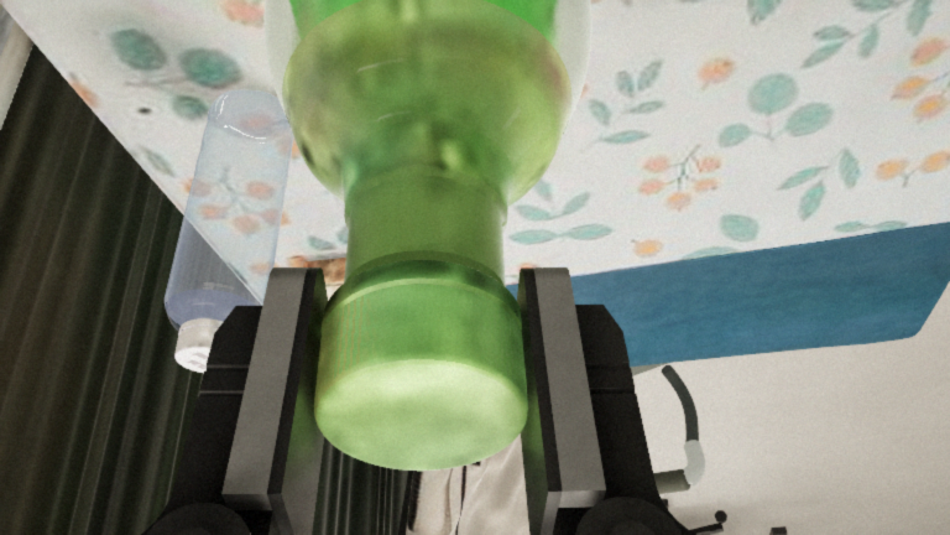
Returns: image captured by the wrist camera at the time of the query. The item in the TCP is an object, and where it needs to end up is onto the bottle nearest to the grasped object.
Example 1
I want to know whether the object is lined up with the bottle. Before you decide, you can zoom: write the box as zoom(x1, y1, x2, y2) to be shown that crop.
zoom(270, 200, 550, 480)
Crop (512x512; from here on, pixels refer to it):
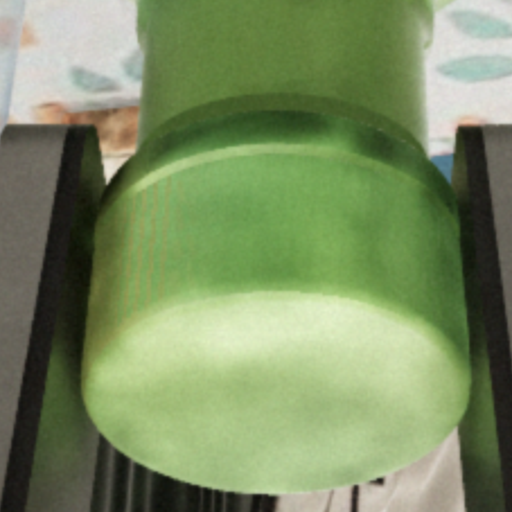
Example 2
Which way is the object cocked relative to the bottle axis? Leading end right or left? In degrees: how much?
left, 1°
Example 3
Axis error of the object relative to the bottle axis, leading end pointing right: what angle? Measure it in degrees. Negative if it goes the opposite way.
-1
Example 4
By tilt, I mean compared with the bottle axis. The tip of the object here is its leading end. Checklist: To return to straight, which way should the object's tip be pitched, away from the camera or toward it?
The tip should be pitched 9° toward the camera.
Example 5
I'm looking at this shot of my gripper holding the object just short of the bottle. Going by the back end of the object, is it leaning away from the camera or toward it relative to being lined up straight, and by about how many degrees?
Toward the camera, 9°
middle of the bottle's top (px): [283, 177]
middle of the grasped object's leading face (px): [280, 231]
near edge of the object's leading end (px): [283, 107]
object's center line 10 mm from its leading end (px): [278, 331]
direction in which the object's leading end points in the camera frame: [-0.03, -0.74, 0.67]
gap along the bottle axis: 5 mm
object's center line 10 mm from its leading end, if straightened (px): [277, 341]
